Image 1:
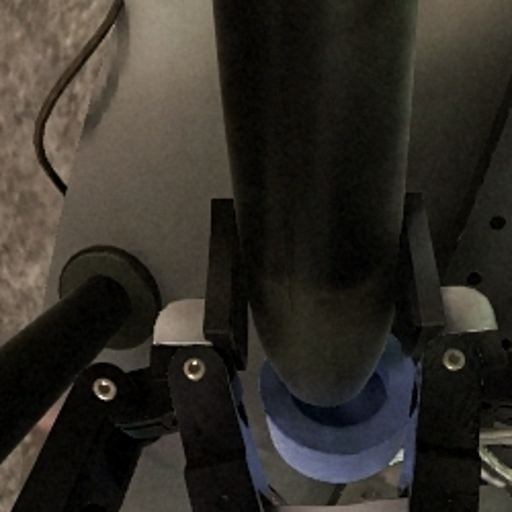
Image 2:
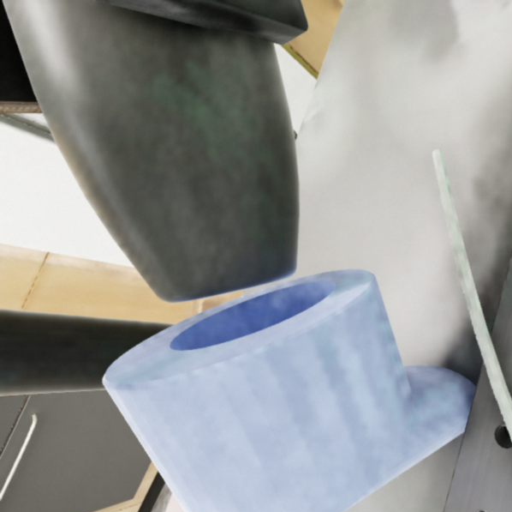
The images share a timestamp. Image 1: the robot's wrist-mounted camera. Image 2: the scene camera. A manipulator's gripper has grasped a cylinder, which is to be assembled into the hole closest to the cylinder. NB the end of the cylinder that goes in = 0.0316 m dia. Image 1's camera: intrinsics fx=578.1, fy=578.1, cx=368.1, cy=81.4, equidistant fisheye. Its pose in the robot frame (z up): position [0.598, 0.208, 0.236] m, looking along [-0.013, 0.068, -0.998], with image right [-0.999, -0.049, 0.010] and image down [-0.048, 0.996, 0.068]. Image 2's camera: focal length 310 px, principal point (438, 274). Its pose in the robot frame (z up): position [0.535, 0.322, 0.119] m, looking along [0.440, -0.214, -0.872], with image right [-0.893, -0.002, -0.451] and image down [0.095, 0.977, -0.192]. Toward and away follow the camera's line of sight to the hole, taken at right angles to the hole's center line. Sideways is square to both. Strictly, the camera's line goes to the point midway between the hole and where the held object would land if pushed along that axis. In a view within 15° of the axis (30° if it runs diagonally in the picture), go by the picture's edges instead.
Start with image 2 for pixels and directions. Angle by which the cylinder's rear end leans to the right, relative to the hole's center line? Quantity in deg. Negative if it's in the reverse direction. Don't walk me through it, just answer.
+7
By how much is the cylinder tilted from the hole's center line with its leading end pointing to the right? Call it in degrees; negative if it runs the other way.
-7
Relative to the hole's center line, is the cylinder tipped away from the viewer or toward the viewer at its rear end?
Away
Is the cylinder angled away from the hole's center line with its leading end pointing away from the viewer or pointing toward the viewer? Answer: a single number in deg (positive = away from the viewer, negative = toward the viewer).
-6
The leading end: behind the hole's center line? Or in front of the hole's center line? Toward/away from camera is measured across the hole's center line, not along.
Behind
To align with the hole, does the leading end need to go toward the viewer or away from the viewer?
Toward
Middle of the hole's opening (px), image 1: (338, 381)
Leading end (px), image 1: (325, 376)
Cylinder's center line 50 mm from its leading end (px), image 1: (321, 265)
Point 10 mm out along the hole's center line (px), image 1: (339, 368)
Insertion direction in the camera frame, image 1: [-0.05, 0.81, 0.58]
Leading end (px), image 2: (236, 289)
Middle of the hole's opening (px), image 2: (261, 309)
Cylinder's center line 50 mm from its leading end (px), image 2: (167, 43)
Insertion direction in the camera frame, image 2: [0.24, 0.93, 0.28]
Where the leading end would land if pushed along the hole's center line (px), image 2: (246, 311)
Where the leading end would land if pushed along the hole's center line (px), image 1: (325, 383)
